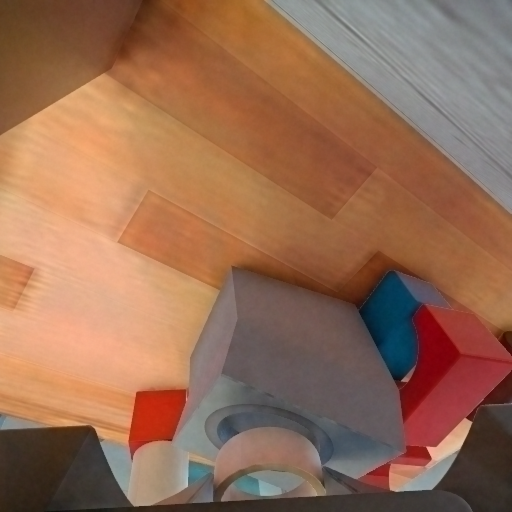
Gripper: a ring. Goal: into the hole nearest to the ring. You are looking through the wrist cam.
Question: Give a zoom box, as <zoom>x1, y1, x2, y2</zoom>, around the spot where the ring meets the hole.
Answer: <zoom>120, 282, 350, 512</zoom>
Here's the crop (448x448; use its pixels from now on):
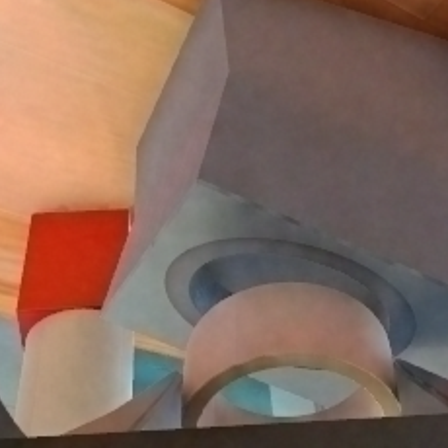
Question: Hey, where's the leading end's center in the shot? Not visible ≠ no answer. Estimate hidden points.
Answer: [287, 357]
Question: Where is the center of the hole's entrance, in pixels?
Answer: [286, 309]
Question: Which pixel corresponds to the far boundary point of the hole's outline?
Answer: [280, 354]
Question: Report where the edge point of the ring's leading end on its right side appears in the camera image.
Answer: [388, 363]
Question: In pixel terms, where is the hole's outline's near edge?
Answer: [294, 257]
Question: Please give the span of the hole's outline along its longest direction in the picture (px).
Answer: 205 px
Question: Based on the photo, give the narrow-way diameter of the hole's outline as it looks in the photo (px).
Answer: 98 px
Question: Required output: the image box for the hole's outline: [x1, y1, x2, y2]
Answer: [188, 253, 389, 359]
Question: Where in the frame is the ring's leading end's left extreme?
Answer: [185, 351]
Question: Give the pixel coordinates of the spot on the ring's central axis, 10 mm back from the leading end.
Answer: [290, 406]
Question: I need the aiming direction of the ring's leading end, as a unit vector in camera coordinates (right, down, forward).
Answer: [-0.02, -0.38, 0.92]
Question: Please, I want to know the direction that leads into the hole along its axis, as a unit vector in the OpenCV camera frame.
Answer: [0.18, -0.61, 0.77]
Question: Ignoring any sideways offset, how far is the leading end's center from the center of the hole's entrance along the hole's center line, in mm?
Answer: 10 mm
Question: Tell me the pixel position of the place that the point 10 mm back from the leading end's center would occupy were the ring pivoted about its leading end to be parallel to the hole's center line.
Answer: [279, 414]
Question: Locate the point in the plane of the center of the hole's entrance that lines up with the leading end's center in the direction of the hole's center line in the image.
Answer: [295, 309]
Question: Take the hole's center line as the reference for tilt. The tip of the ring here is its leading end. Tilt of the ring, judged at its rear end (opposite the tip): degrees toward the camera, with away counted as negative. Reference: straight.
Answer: 17°
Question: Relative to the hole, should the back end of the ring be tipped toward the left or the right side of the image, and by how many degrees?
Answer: Toward the left side, 10 degrees
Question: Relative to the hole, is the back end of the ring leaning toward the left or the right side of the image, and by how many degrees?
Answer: Toward the right side, 10 degrees
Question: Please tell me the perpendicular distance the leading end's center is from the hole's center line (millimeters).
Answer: 2 mm
